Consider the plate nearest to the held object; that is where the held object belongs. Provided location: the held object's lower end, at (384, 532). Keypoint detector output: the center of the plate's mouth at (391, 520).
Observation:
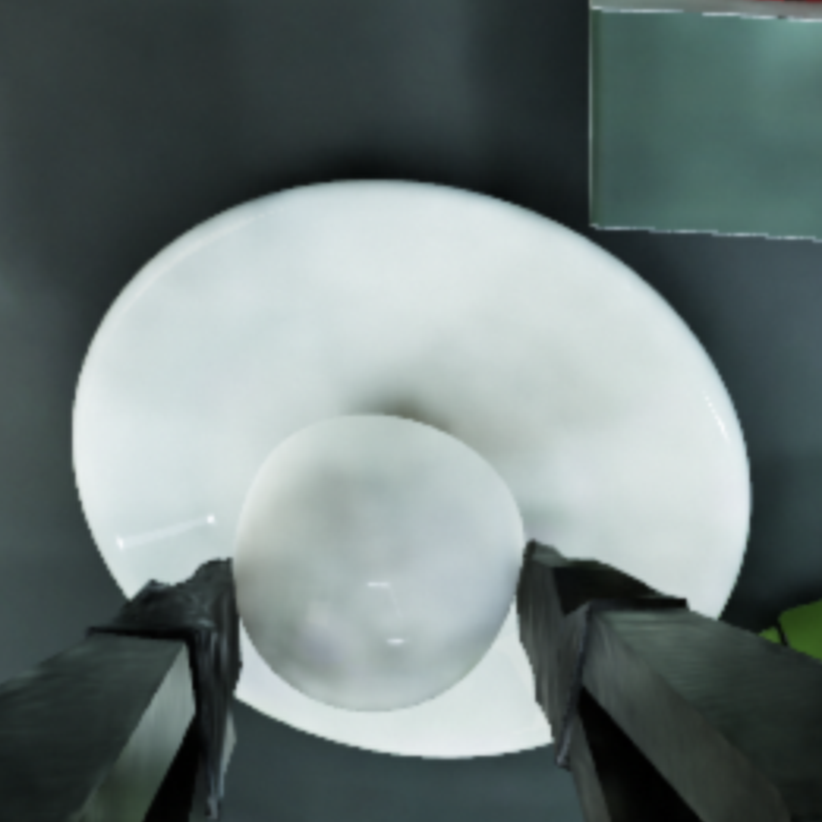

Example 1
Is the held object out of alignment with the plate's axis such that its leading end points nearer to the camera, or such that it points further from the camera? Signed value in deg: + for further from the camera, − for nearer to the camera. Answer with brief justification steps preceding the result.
If it were straight, the held object would be seen about 38° from end-on
It's seen about 38° from end-on
Its tail end leans 38 - 38 = 0°
Answer: 0
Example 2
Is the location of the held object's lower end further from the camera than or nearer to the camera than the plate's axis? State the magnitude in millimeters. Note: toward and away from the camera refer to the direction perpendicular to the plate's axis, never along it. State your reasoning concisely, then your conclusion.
Leading end at (384, 532), plate at (391, 520)
Gap along the axis ≈ 7.5 mm
Pushed straight in, it lands at (393, 500)
Its miss has a component of 19.7 px nearer to the camera
Scale that way ≈ 5.64 px/mm
Offset = 19.7 / 5.64 = 3.5 mm
Answer: 3.5 mm nearer
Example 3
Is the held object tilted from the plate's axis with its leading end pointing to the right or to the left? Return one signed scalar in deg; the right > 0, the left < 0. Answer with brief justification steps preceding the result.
Leading end at (384, 532)
20 mm back along its center line: (354, 629)
If it were straight, that would be at (356, 629)
The difference has a component of 1.3 px to the left
At about 8.22 px/mm, that's 1.3 / 8.22 = 0.2 mm
Its tail end leans asin(0.2 / 20) = 1° that way, so its leading end points to the right
Answer: 1
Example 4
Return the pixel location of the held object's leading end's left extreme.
(251, 492)
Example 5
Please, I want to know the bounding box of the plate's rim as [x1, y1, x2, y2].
[99, 229, 706, 737]
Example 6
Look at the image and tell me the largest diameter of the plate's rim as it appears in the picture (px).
617
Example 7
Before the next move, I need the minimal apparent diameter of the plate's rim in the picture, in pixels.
493
